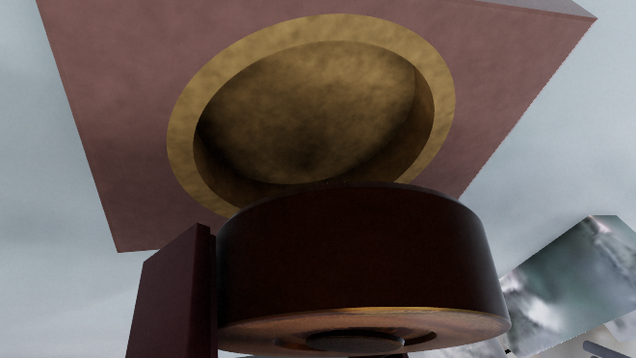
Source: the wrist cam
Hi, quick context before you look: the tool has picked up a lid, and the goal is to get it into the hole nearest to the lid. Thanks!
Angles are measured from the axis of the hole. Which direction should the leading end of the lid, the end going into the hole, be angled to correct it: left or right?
left

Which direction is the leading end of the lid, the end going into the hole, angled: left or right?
right

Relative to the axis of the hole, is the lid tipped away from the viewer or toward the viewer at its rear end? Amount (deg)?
away, 6°

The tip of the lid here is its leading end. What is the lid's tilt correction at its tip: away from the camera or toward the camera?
The tip needs 6° away from the camera.

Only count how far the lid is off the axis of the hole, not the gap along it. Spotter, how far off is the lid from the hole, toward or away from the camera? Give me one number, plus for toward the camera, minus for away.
-8.0 mm

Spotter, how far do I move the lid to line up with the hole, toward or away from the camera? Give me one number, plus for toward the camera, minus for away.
+8.0 mm
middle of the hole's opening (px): x=320, y=148
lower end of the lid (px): x=347, y=240
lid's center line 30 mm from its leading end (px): x=354, y=347
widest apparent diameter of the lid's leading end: 256 px
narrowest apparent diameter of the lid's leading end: 97 px
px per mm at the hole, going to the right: 2.8
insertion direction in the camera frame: [-0.22, -0.72, 0.66]
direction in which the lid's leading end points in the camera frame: [-0.03, -0.82, 0.57]

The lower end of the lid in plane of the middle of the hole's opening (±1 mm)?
no
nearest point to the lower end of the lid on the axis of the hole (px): x=343, y=228
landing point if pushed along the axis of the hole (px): x=324, y=162
